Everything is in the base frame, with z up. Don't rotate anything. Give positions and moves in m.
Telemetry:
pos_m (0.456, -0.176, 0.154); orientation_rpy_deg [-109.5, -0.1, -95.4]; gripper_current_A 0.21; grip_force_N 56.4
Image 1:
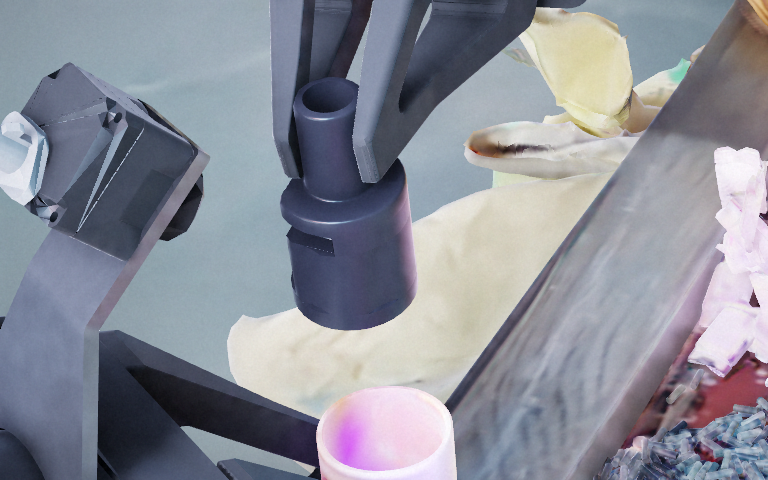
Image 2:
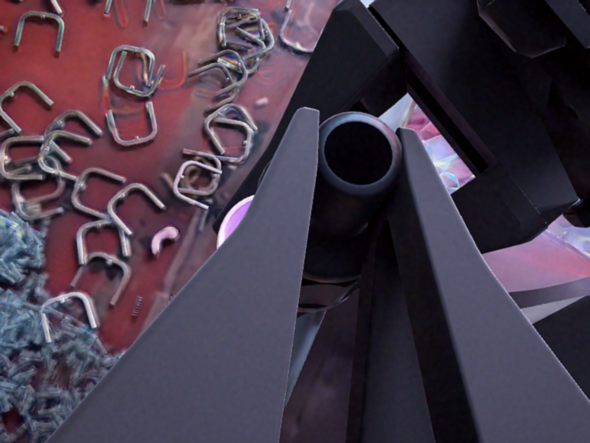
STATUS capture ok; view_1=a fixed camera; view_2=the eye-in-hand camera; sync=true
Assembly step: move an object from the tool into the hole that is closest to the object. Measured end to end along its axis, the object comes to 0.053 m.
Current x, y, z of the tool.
(0.456, -0.176, 0.154)
